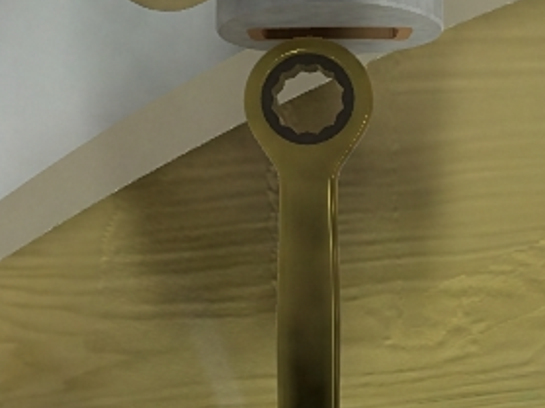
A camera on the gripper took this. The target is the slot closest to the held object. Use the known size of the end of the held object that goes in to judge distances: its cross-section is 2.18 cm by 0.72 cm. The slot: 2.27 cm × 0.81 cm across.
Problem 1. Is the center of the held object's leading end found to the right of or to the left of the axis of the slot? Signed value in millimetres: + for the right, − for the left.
-4
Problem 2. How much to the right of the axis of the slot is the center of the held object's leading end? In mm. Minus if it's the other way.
-4
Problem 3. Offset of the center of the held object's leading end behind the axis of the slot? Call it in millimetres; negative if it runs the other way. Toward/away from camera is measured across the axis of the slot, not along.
+2
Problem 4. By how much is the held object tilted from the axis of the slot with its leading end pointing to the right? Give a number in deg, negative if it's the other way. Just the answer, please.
+0.6
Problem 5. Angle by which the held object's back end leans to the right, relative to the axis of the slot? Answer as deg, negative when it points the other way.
-0.6
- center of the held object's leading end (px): [309, 39]
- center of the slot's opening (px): [329, 33]
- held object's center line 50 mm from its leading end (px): [308, 327]
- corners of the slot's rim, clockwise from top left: [259, 29], [400, 28], [394, 39], [264, 39]
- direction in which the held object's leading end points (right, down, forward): [0.00, -0.99, -0.16]
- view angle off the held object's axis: 75.6°
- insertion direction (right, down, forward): [-0.01, -0.98, -0.18]
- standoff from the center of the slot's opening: 1 mm
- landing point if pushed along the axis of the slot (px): [309, 36]
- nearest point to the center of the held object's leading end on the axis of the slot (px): [329, 36]
